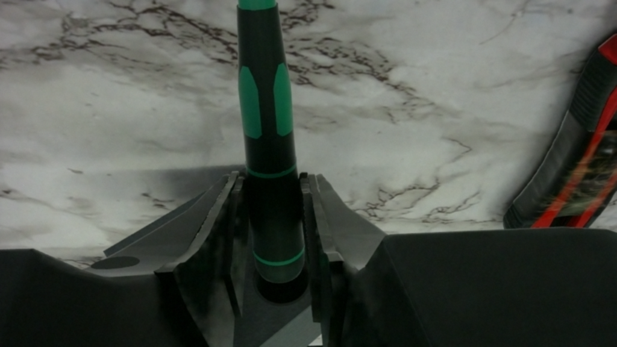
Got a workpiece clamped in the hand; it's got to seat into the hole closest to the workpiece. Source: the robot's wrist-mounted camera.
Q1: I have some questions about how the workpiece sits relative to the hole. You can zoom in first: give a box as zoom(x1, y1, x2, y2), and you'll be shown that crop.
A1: zoom(130, 87, 390, 347)
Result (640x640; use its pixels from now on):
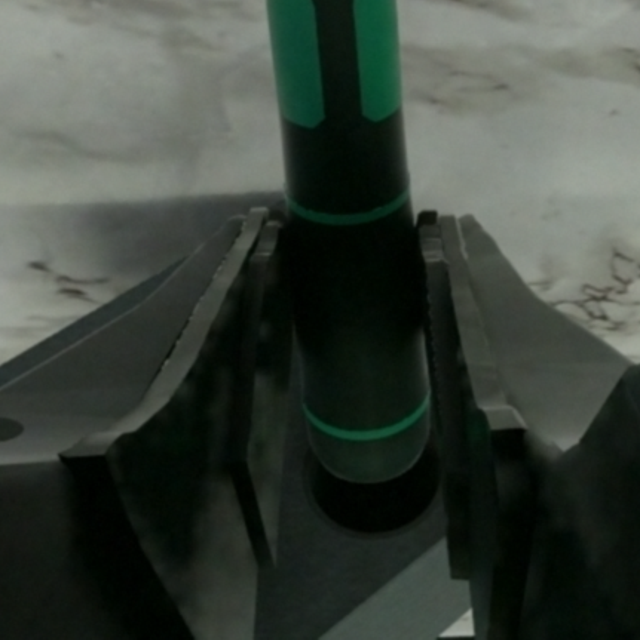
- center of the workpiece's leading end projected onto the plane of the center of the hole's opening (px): (371, 452)

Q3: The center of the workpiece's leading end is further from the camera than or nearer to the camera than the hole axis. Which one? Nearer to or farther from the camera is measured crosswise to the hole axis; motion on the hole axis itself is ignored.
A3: further
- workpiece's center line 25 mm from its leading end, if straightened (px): (362, 357)

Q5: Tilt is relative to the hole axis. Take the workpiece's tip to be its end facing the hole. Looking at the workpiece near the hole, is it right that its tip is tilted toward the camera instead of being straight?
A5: Yes

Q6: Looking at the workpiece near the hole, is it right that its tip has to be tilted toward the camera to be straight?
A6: No

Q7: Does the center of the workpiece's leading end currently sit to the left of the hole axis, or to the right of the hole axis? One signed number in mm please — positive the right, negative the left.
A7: 0
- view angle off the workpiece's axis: 43°
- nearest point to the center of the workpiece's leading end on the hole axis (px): (374, 463)
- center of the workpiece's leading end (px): (370, 445)
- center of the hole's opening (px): (375, 470)
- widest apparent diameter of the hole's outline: 132 px
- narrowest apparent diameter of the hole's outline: 119 px
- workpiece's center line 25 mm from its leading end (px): (359, 323)
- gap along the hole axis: 2 mm
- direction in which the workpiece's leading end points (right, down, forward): [0.03, 0.82, 0.57]
